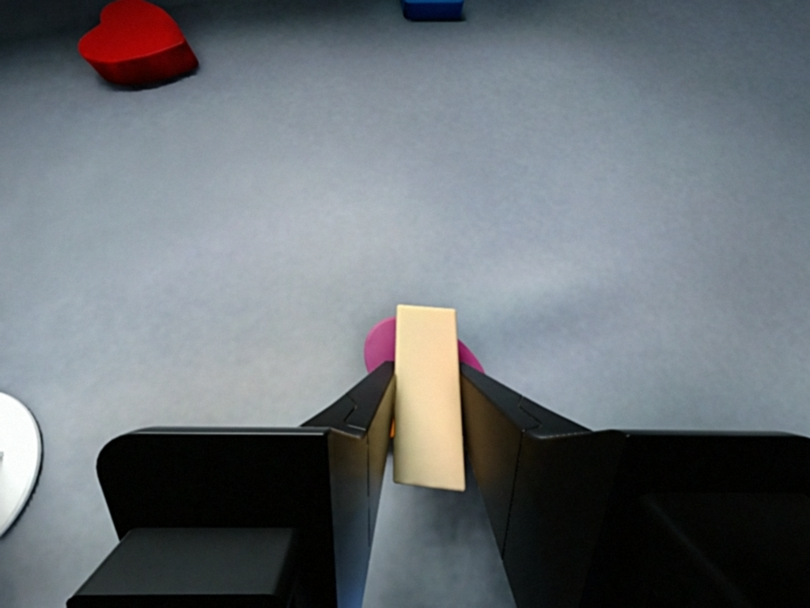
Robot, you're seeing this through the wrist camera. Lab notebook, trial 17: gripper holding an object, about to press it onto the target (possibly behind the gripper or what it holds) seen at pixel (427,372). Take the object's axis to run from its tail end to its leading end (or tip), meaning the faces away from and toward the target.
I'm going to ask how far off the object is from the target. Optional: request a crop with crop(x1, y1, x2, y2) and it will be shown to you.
crop(250, 240, 540, 530)
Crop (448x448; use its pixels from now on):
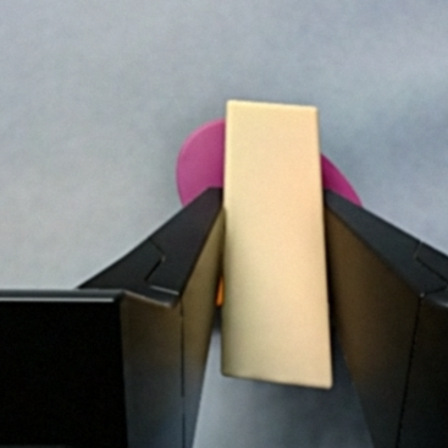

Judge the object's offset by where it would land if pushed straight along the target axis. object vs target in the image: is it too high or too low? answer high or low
low

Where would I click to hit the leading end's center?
(265,230)

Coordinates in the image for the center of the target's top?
(274,204)

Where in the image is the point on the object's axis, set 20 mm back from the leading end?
(274,232)

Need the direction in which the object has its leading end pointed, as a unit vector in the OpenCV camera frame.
[-0.04, 0.27, 0.96]

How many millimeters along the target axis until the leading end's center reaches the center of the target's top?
Hard to tell from nearly end-on: about 0 to 6 mm. A look from the side would settle it.

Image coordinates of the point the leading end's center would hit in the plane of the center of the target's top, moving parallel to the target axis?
(265,230)
